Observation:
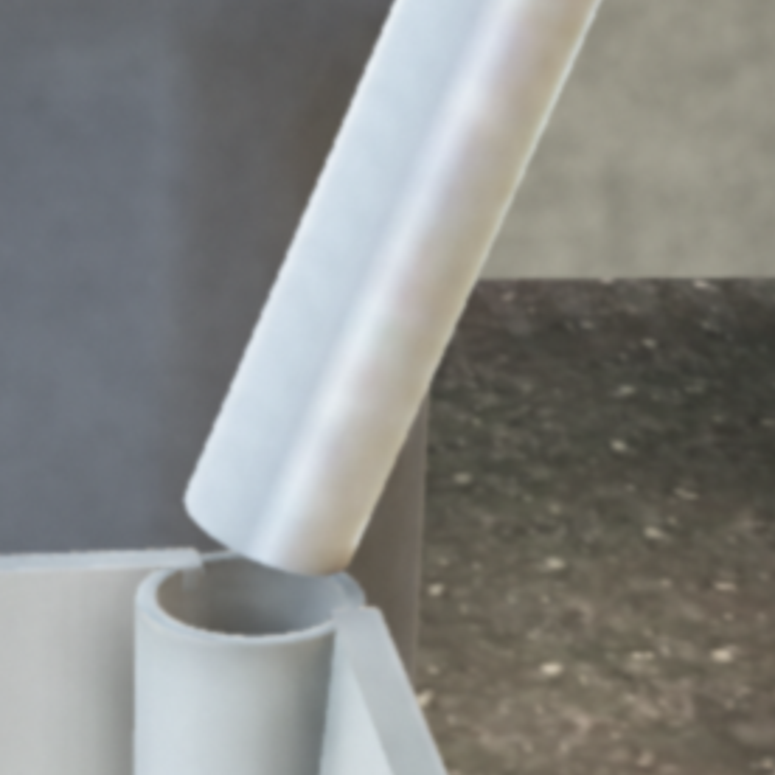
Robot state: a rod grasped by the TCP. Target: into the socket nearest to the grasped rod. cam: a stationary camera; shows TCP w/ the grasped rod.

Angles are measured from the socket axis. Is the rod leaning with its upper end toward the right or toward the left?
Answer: Its upper end is leaning toward the right.
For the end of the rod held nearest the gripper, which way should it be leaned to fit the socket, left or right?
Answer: left
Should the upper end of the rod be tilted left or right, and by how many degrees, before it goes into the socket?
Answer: Left, 20 degrees
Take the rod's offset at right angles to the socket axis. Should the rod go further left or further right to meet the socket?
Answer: left
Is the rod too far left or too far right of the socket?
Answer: right
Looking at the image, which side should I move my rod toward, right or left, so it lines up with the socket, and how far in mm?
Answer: Left, 1.1 mm
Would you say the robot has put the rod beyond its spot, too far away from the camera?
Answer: Yes
